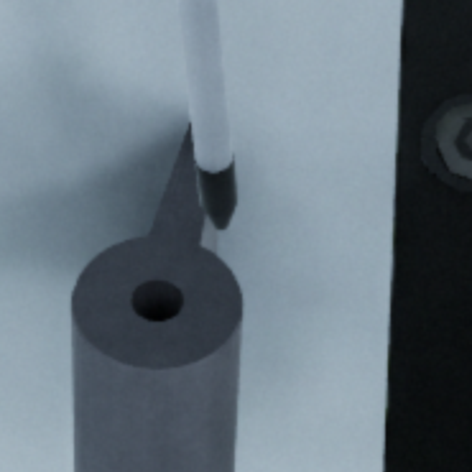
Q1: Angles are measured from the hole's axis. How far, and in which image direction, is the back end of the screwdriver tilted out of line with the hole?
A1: 5° to the left
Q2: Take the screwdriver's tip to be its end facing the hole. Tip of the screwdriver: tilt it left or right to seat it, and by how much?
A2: Left by 5°
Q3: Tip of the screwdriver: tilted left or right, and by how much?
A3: Right by 5°
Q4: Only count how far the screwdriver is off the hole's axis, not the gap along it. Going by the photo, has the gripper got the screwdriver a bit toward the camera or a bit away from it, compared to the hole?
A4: A bit toward the camera, 2 mm.
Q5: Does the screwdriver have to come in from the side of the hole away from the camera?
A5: No
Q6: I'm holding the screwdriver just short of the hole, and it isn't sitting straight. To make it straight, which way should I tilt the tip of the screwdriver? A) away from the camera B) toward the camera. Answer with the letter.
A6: B
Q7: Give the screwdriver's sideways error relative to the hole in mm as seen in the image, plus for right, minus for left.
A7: +8 mm
